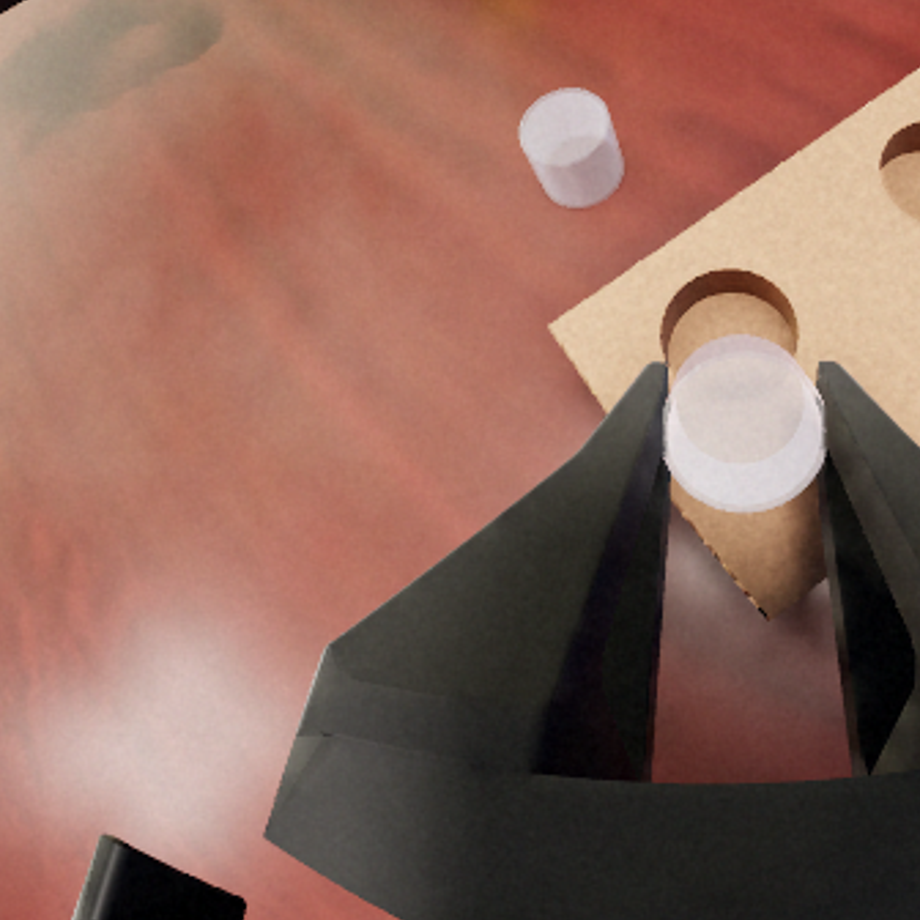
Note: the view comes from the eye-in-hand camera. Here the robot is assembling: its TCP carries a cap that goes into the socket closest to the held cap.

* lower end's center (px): (740, 403)
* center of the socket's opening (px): (729, 332)
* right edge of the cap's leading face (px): (809, 401)
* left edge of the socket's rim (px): (660, 332)
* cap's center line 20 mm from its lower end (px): (744, 428)
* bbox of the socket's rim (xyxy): [660, 268, 798, 400]
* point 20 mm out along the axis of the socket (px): (724, 300)
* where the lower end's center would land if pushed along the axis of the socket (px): (742, 417)
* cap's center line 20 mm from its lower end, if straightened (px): (737, 377)
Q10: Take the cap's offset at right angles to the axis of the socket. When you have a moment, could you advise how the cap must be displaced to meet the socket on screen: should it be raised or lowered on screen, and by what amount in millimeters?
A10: Raised, 17.8 mm
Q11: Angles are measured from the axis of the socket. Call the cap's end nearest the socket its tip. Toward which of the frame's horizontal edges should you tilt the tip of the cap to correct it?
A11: Toward the bottom edge
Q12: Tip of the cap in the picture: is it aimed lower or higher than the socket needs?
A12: higher
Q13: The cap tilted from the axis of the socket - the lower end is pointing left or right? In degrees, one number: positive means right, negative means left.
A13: -3
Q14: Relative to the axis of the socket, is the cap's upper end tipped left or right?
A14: right
